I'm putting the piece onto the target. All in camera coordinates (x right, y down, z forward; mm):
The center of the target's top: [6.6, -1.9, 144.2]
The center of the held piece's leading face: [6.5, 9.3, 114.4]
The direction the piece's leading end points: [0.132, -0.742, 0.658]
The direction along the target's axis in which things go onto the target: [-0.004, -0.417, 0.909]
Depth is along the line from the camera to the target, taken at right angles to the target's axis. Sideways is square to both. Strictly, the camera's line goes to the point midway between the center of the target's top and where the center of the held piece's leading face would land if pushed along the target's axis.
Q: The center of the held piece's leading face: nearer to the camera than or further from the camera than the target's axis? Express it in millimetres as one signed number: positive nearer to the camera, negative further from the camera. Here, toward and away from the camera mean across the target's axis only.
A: 2.2
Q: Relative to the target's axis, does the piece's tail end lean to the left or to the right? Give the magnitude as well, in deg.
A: 11° left
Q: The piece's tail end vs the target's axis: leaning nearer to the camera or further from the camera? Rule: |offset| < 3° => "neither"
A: Further
